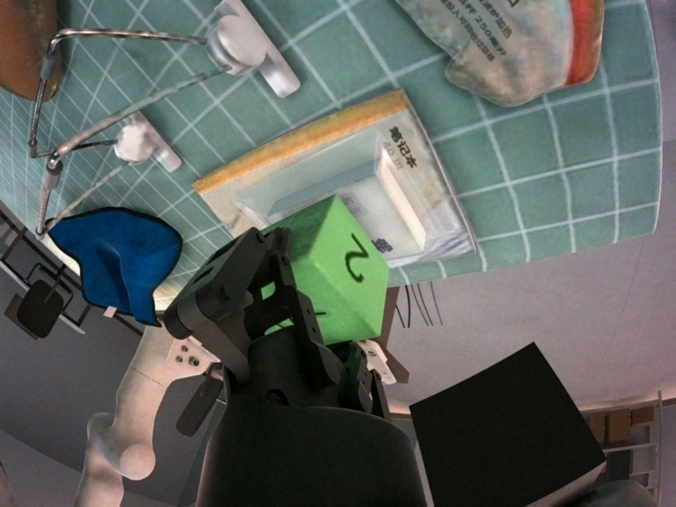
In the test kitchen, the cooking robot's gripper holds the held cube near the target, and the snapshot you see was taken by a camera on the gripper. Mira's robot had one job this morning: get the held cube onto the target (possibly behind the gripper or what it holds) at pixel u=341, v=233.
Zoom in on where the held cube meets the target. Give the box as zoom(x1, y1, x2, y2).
zoom(210, 110, 530, 430)
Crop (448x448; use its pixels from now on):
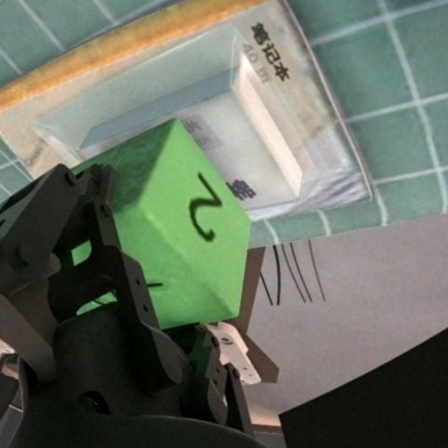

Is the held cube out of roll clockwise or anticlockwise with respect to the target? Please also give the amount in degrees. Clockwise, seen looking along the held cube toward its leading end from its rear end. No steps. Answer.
clockwise, 1°

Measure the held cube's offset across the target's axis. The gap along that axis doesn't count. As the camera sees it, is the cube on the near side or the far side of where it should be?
the far side

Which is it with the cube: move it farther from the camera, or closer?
Move it closer to the camera, 6 mm.

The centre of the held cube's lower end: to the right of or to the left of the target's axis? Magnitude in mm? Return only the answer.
left, 9 mm

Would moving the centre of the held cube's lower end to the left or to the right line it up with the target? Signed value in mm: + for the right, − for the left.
9

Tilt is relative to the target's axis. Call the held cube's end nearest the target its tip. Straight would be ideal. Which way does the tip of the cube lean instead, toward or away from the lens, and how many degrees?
Away from the lens, 14°

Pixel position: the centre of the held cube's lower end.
[157, 194]

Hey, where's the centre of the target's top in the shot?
[183, 172]

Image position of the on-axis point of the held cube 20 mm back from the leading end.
[147, 219]

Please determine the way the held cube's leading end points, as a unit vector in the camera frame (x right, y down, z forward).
[0.20, -0.61, 0.77]

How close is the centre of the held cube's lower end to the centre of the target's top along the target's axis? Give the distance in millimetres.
15 mm

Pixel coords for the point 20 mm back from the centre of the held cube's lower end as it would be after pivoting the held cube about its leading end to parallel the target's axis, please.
[144, 225]

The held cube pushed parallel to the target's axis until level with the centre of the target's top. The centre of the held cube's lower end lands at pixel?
[165, 173]

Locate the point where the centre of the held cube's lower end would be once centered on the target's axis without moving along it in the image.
[175, 193]
